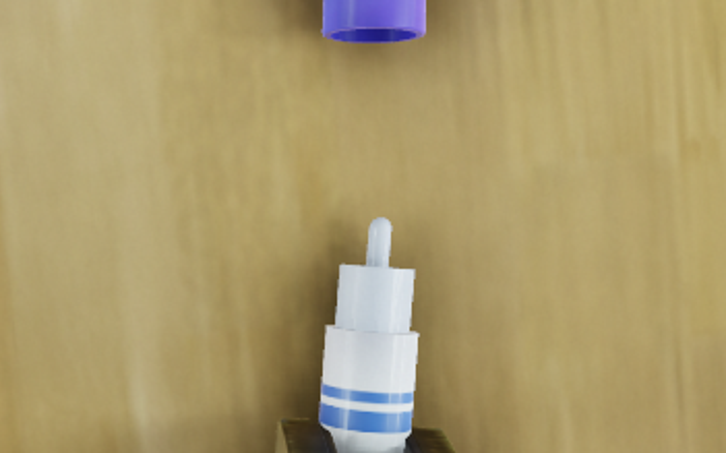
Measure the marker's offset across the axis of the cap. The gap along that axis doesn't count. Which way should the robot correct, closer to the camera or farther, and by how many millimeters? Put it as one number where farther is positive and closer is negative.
-3.5 mm
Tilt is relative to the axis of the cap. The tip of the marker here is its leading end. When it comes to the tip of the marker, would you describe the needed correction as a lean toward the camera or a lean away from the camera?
Toward
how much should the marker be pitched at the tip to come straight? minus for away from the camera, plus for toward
+2°
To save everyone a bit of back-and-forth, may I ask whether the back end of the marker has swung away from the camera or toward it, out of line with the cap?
Toward
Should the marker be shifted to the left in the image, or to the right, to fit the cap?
It should be shifted to the left.
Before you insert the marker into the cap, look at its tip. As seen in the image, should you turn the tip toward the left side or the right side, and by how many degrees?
The left side, 3 degrees
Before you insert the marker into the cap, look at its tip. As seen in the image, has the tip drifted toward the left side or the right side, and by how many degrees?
The right side, 3 degrees
